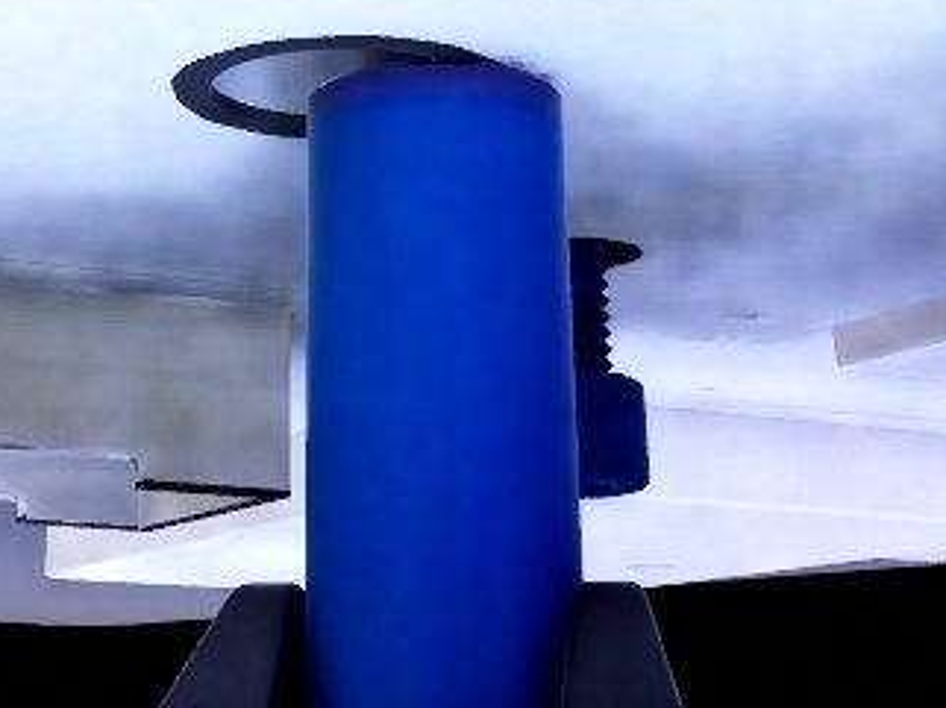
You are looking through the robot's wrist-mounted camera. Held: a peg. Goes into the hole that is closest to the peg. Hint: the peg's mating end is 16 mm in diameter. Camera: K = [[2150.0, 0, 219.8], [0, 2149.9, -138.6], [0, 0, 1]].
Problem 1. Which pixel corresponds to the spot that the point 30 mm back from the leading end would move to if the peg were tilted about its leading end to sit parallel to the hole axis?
x=449, y=595
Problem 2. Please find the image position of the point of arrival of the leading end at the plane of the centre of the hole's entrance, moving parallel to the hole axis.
x=433, y=90
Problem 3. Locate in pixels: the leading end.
x=433, y=96
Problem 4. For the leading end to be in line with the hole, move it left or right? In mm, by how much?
left, 5.7 mm
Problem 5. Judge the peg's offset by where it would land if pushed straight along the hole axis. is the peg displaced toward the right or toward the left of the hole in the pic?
toward the right
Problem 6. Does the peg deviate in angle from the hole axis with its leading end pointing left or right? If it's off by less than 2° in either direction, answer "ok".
ok
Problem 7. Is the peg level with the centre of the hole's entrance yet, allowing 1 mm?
yes
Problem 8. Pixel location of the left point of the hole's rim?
x=207, y=93
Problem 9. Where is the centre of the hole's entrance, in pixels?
x=342, y=91
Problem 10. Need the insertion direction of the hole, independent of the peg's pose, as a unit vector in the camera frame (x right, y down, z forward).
[0.01, -0.92, 0.40]
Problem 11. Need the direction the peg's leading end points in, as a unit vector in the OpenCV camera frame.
[0.01, -0.92, 0.40]
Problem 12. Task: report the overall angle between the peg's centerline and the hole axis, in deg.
0°
